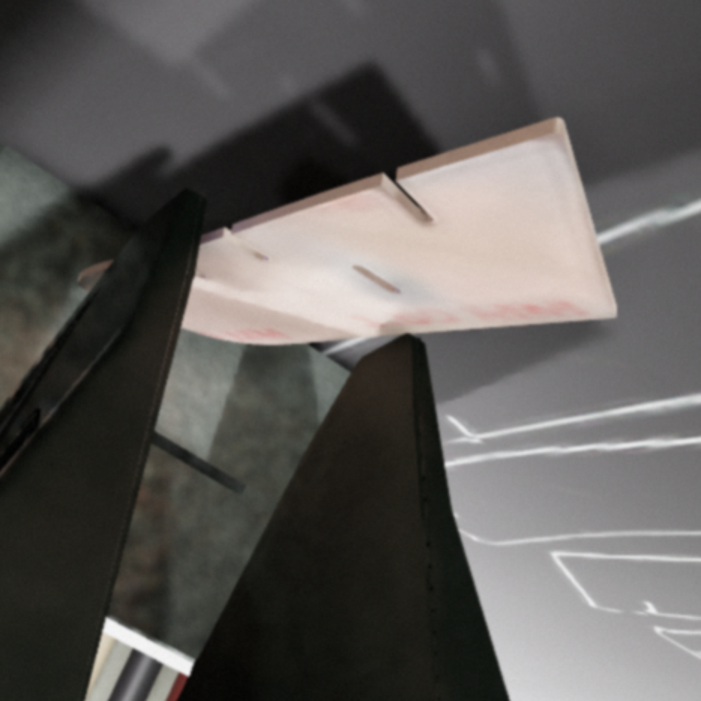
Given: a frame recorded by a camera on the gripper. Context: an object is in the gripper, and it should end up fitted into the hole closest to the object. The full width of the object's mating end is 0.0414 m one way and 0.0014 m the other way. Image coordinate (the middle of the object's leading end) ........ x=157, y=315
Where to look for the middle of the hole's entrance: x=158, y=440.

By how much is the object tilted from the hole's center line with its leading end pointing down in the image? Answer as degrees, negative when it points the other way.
-4

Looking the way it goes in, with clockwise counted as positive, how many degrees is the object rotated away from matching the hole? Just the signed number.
-14
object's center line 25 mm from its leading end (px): x=220, y=300
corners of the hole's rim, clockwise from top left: x=70, y=380, x=246, y=485, x=241, y=496, x=64, y=391
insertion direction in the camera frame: [-0.44, 0.25, 0.86]
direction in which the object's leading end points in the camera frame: [-0.44, 0.19, 0.88]
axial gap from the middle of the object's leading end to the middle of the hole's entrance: 8.9 mm
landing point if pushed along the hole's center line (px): x=139, y=323
